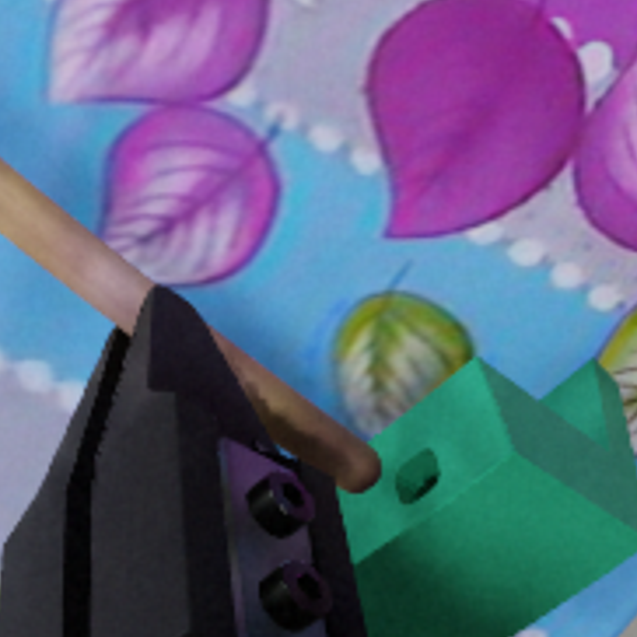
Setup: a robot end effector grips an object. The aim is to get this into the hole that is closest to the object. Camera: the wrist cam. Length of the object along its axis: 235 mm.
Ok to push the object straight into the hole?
No. Swing the object's rear end 4° down in the image and 11° towards the camera, pivoting on its leading end. Shift the object 0.34 cm up in the image and 0.22 cm towards the camera. Then guide it straight in.
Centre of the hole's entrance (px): [417, 476]
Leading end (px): [373, 479]
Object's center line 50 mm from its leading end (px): [77, 257]
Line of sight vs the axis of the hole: 49°
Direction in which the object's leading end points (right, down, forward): [0.75, 0.64, 0.13]
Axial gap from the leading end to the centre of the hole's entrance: 0.45 cm
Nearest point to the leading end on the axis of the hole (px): [395, 463]
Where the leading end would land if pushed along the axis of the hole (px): [394, 492]
